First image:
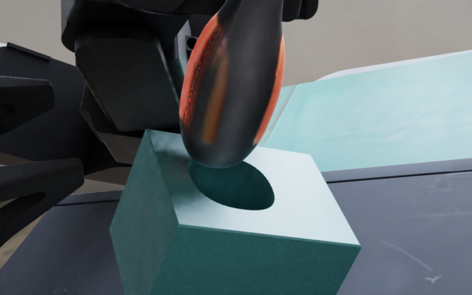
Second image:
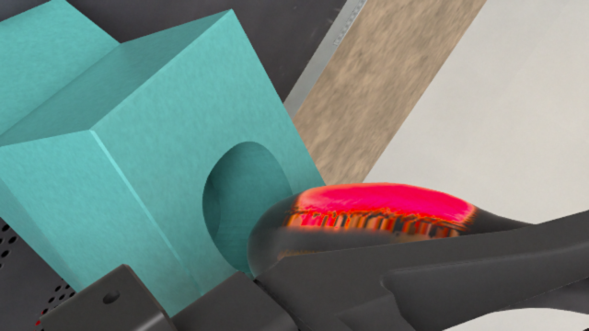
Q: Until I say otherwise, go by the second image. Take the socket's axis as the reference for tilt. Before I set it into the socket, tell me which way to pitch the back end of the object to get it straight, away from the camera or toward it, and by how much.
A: Toward the camera by 7.0°
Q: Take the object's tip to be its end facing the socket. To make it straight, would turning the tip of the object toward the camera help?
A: No
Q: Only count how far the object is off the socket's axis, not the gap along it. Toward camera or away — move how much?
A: 0.7 mm away from the camera.
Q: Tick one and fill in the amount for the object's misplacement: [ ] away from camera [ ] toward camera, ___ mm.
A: Toward camera, 0.7 mm
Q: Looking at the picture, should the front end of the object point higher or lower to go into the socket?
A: lower
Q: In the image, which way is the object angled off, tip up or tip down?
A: Tip up
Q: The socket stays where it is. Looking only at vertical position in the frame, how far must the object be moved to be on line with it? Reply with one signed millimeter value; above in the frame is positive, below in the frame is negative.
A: +10.7 mm
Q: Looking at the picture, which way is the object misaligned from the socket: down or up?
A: Down
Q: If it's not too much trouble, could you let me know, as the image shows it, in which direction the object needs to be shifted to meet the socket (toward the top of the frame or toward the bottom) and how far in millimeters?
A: Toward the top of the frame, 10.7 mm
